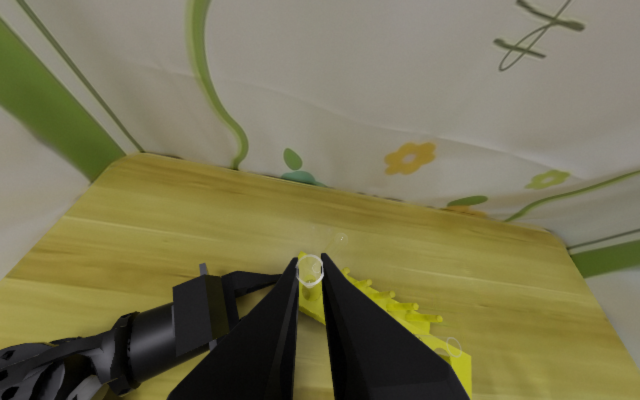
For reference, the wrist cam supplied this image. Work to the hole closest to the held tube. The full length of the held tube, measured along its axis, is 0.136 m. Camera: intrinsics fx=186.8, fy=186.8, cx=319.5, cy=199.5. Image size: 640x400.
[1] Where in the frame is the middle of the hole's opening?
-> (311, 290)

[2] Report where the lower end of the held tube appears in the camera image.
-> (309, 281)

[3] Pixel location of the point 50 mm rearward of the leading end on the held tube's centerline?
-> (309, 279)

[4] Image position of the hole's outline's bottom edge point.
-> (311, 301)

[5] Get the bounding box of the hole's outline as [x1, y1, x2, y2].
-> [301, 279, 321, 301]

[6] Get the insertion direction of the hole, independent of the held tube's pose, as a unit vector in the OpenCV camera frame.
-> [-0.18, 0.51, 0.84]

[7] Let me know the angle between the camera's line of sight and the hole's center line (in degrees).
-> 10°

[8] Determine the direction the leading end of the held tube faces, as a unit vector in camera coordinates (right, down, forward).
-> [-0.05, 0.44, 0.90]

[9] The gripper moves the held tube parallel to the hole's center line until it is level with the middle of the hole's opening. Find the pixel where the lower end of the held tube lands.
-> (309, 282)

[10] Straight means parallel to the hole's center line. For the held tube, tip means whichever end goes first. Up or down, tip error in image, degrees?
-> Up 5°

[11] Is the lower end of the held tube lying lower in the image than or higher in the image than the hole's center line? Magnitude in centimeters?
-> higher, 0.85 cm

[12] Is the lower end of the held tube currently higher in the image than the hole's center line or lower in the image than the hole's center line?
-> higher
